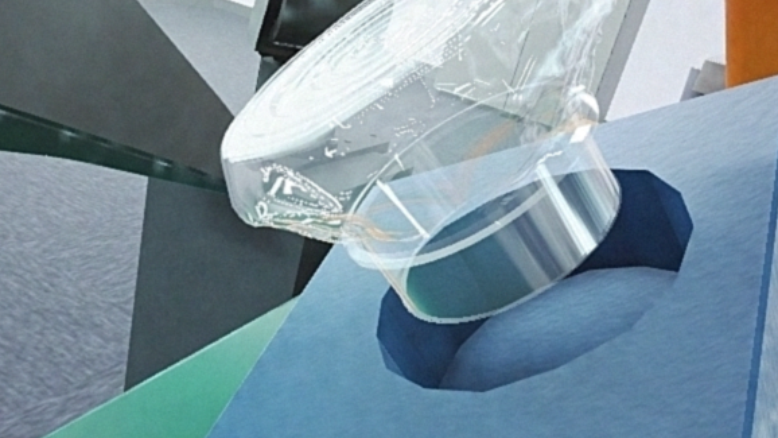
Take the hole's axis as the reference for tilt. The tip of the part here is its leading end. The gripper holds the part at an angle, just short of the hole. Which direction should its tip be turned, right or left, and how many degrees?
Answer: Left, 3 degrees
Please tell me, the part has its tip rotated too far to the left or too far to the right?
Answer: Too far to the right.
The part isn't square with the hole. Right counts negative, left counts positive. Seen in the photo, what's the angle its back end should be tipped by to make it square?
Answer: -3°
